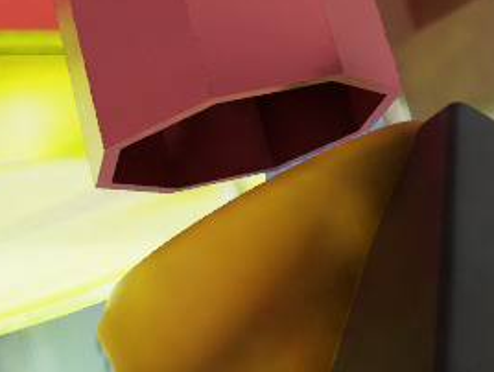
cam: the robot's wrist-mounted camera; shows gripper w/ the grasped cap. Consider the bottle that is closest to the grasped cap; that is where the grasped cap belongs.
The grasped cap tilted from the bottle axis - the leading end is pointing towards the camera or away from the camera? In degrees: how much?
3° towards
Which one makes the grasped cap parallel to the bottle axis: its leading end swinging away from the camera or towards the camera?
away
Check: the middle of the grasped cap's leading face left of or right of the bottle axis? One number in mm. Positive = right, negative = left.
0.3
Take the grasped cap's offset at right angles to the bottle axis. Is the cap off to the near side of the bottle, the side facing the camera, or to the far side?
near
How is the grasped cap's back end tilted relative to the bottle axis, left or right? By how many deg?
13° right
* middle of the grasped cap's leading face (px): (272, 213)
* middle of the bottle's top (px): (248, 139)
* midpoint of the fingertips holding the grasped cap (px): (335, 229)
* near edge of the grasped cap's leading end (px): (265, 176)
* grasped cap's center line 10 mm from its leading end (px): (330, 320)
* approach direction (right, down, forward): [-0.27, -0.90, 0.34]
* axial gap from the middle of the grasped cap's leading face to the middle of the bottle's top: 7.7 mm
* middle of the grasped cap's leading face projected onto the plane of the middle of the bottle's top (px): (249, 127)
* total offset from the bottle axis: 3.7 mm
